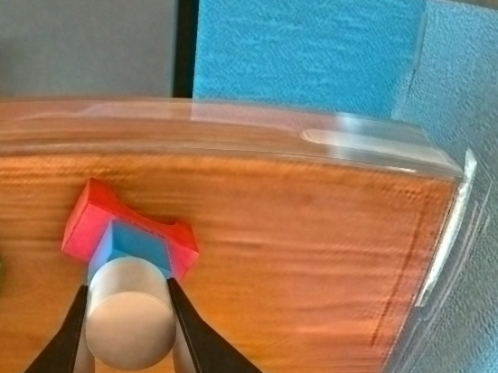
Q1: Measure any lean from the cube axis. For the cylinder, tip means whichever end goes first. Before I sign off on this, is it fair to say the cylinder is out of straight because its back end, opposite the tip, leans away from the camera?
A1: No
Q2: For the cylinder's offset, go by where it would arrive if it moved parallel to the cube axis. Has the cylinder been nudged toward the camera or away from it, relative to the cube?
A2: Toward it
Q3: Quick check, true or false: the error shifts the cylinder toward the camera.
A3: True
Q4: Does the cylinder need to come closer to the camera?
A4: No.
